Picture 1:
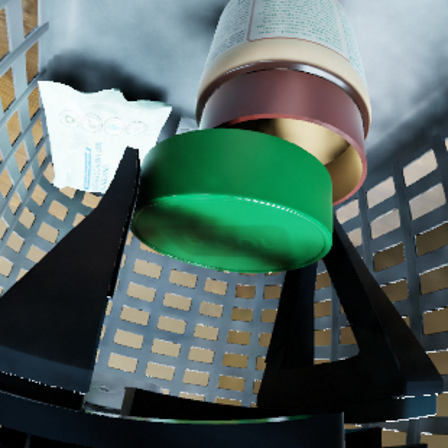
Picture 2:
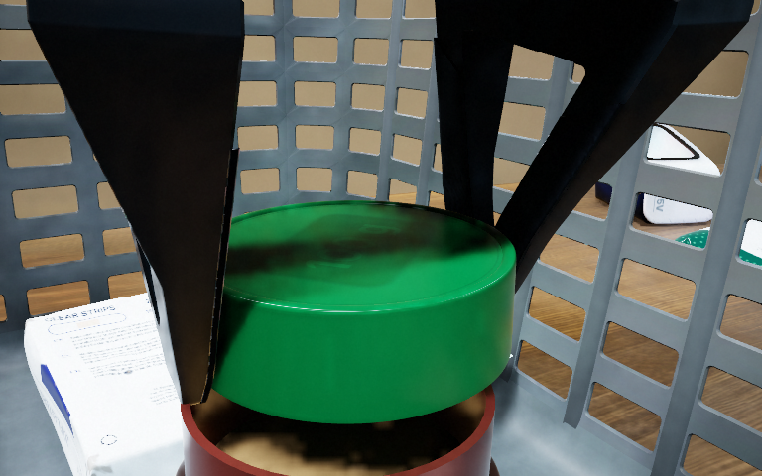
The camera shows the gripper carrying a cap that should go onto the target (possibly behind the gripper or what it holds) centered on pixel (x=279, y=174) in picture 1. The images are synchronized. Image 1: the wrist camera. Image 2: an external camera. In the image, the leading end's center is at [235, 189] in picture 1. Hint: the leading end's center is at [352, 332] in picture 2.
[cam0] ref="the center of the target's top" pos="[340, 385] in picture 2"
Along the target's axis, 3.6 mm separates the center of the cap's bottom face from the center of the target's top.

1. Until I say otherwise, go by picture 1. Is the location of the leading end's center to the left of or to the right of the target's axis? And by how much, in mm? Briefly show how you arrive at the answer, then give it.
Leading end at [235, 189], target at [279, 174]
Gap along the axis ≈ 3.6 mm
Pushed straight on, it lands at [236, 181]
Its miss has a component of 41.5 px to the left
Scale that way ≈ 2.9 px/mm
Offset = 41.5 / 2.9 = 14.3 mm
Answer: 14.3 mm left

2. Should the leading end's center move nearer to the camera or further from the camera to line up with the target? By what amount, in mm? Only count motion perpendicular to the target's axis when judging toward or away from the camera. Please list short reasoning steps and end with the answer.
Picture 1: leading end at [235, 189], target at [279, 174]
Picture 2: leading end at [352, 332], target at [340, 385]
Let g be the gap along the axis, d the offset away from picture 1's camera, and s the offset to the right in picture 1
s ≈ -14.3 mm
In picture 1 it looks 6.7 mm out along the axis: 0.84 g + 0.54 d + 0.04 s = 6.7
In picture 2 it looks 2.5 mm across the axis (right is positive): -0.8 d - 0.61 s = 2.5
Solving: g = 3.7 mm, d = 7.8 mm
Answer: 7.8 mm nearer
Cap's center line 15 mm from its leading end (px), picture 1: [230, 229]
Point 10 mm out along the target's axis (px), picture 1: [276, 200]
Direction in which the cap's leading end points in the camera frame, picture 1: [0.15, -0.82, 0.55]
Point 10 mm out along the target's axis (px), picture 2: [340, 338]
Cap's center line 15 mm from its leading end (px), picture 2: [352, 267]
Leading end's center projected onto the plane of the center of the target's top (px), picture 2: [352, 347]

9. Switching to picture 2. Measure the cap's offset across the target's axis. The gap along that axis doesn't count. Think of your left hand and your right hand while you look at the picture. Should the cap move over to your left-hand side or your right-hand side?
It should move over to the left-hand side.

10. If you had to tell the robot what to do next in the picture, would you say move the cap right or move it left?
I'd say move it left.
